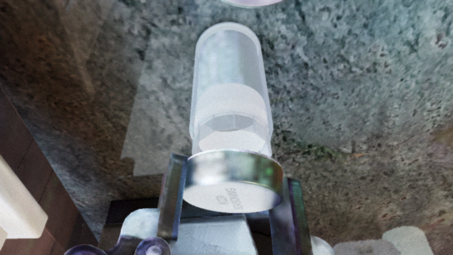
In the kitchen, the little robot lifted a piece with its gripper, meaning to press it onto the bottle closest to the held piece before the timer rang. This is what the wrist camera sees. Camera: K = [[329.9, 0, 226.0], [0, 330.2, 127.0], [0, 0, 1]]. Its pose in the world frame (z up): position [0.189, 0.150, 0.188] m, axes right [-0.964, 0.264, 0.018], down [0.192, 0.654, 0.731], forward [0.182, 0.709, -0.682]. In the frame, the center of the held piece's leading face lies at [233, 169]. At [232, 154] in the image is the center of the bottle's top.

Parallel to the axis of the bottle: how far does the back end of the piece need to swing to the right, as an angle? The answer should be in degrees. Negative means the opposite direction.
5
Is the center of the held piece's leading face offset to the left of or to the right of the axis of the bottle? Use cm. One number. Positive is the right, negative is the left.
0.01
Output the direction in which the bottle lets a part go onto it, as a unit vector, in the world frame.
[0.00, 0.00, -1.00]
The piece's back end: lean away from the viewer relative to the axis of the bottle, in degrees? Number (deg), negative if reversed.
13
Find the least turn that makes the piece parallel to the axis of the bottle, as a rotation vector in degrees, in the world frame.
[11, -7, 0]
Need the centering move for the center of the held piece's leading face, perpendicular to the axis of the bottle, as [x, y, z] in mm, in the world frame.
[0.6, 2.1, 0.0]
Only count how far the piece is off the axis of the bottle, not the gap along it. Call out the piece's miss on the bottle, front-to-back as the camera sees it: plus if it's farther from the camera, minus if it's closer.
-2.2 mm
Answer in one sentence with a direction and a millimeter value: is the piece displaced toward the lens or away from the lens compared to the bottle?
It is displaced 2.2 mm toward the lens.
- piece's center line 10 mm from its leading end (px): [231, 190]
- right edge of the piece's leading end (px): [282, 171]
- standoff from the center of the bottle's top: 1.09 cm
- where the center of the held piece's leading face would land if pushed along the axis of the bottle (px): [232, 151]
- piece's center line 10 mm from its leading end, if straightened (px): [233, 188]
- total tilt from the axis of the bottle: 14°
